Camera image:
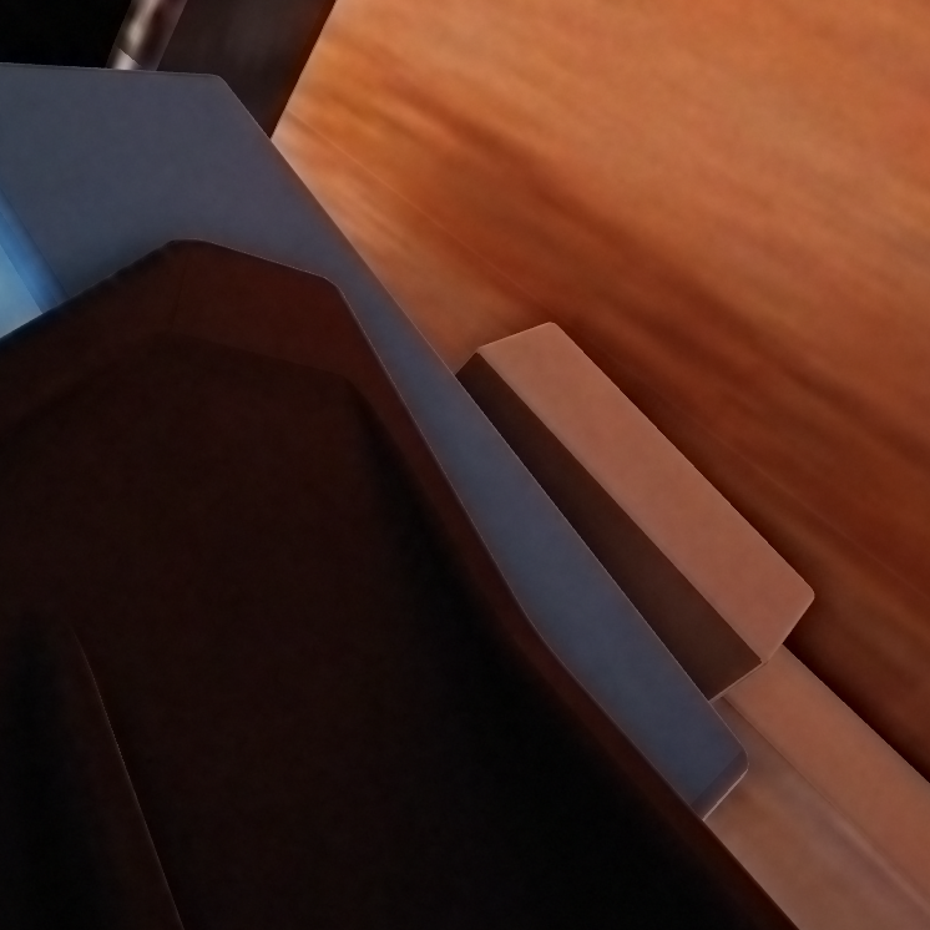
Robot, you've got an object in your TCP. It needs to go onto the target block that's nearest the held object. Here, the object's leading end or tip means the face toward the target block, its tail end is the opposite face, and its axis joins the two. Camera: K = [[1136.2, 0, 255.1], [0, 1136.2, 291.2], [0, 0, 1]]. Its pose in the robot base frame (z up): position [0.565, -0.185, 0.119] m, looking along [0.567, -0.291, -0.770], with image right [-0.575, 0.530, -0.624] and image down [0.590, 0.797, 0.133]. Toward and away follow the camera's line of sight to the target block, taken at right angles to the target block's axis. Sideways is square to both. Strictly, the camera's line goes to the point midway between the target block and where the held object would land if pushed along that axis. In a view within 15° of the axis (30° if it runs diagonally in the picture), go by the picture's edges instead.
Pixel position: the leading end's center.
[340, 476]
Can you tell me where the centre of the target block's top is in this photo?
[489, 605]
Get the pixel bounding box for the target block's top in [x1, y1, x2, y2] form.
[278, 341, 776, 857]
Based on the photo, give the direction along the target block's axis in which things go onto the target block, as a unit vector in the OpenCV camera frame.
[0.62, -0.13, 0.77]
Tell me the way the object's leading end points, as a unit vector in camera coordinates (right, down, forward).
[0.68, -0.09, 0.73]
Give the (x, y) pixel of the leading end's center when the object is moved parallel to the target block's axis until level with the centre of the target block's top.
[401, 449]
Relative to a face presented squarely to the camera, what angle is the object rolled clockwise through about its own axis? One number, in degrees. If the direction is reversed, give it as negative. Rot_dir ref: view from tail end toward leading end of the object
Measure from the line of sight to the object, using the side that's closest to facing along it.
-21
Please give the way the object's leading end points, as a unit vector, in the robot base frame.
[-0.03, 0.07, -1.00]
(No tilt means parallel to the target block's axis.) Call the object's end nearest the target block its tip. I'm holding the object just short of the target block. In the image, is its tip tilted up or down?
Down
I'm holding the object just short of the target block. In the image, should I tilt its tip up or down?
Up
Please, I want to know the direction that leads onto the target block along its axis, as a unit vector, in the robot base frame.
[0.00, 0.00, -1.00]
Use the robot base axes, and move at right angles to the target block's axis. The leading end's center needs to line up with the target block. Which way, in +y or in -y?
+y
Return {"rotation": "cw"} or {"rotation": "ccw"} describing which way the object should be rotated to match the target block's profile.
{"rotation": "ccw"}
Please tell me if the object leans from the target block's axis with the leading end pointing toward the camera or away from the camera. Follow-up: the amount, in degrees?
toward, 2°
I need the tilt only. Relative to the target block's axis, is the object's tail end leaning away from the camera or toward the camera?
away
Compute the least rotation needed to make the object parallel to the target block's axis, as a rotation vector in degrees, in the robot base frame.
[-4, -2, 0]
